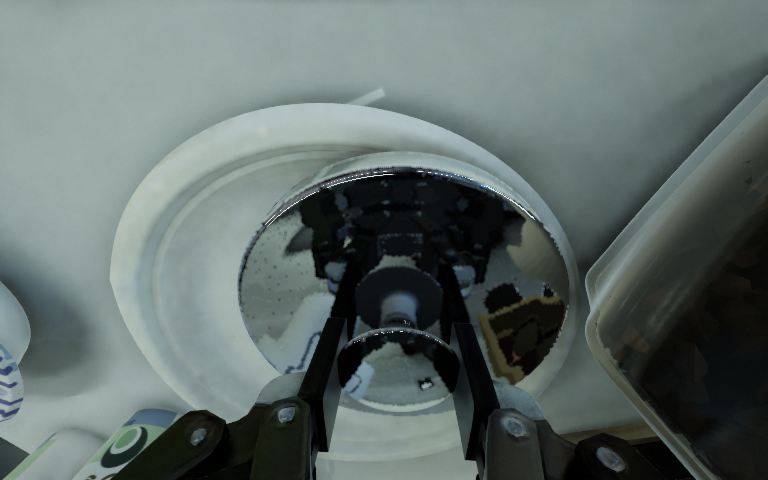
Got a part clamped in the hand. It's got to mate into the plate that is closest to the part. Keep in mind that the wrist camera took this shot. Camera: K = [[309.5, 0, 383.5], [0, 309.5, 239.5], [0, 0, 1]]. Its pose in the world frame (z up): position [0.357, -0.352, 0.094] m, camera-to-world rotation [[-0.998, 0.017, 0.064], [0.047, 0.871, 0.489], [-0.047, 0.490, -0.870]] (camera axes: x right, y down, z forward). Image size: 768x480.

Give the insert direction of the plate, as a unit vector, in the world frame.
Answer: [0.00, 0.00, -1.00]
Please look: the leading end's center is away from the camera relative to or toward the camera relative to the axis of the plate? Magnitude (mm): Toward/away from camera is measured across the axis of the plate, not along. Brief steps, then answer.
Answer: Leading end at (398, 299), plate at (345, 346)
Gap along the axis ≈ 3.1 mm
Pushed straight in, it lands at (398, 294)
Its miss has a component of 57.5 px toward the camera
Scale that way ≈ 1.54 px/mm
Offset = 57.5 / 1.54 = 37.3 mm
Answer: Toward, 37.3 mm
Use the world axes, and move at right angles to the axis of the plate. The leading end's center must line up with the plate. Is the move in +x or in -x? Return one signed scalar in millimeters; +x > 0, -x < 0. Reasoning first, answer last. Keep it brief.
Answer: Move right ≈ -22.2 mm, along [-0.99, 0.15, 0.00]
Move away from the camera ≈ 37.3 mm, along [0.15, 0.99, 0.00]
x: -22.2 × -0.99 + 37.3 × 0.15 = 27.6 mm
Answer: 27.6
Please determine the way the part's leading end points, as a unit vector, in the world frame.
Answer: [-0.01, -0.02, -1.00]
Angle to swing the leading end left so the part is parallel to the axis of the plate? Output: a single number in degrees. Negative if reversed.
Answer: 0
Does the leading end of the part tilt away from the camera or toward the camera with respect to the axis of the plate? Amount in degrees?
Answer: Toward, 1 deg
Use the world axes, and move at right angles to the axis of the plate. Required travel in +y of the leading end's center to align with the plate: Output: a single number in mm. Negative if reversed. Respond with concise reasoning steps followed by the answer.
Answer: Move right ≈ -22.2 mm, along [-0.99, 0.15, 0.00]
Move away from the camera ≈ 37.3 mm, along [0.15, 0.99, 0.00]
y: -22.2 × 0.15 + 37.3 × 0.99 = 33.6 mm
Answer: 33.6
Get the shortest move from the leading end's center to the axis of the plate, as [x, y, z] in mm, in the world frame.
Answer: [27.6, 33.5, 0.0]
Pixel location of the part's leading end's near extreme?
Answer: (424, 152)
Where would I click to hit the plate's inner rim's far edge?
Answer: (338, 451)
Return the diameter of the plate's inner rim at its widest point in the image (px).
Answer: 415 px
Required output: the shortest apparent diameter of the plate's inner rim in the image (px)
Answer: 303 px
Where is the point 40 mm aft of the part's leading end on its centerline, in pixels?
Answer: (397, 381)
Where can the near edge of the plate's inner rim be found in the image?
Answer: (359, 145)
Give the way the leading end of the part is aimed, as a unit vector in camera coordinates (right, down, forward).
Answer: [0.05, -0.51, 0.86]
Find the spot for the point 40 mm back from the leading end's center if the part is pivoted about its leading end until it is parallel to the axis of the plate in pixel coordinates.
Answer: (398, 379)
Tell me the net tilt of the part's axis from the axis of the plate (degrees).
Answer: 1 deg
